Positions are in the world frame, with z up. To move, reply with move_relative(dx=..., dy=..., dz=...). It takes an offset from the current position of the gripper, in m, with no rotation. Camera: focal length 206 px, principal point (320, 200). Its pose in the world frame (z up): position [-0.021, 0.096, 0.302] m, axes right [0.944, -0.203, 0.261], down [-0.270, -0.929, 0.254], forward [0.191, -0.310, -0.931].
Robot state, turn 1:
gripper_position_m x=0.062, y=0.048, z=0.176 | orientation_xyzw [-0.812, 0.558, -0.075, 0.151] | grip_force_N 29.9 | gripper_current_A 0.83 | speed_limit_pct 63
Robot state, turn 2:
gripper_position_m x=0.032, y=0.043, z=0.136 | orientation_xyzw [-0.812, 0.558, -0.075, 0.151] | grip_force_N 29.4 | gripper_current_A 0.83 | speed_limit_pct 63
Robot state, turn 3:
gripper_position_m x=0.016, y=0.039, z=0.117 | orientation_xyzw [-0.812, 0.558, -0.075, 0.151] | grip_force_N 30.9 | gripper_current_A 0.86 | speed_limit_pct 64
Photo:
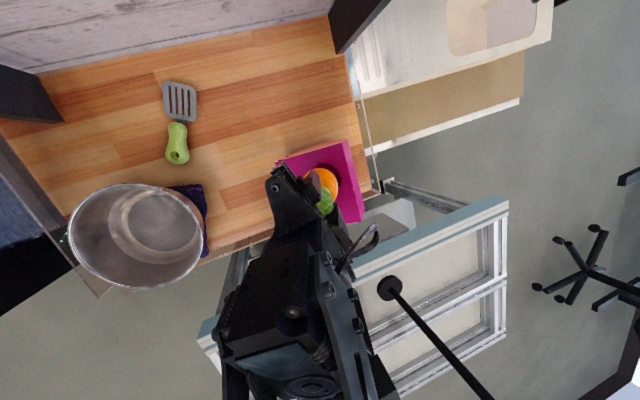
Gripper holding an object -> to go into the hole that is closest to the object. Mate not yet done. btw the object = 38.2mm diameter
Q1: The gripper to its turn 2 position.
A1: move_relative(dx=0.016, dy=0.004, dz=0.019)

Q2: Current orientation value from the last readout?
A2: [-0.812, 0.558, -0.075, 0.151]

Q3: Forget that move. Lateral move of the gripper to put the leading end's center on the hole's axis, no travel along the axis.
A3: move_relative(dx=0.001, dy=0.000, dz=0.000)

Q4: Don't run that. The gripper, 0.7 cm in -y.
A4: move_relative(dx=0.000, dy=-0.007, dz=0.000)
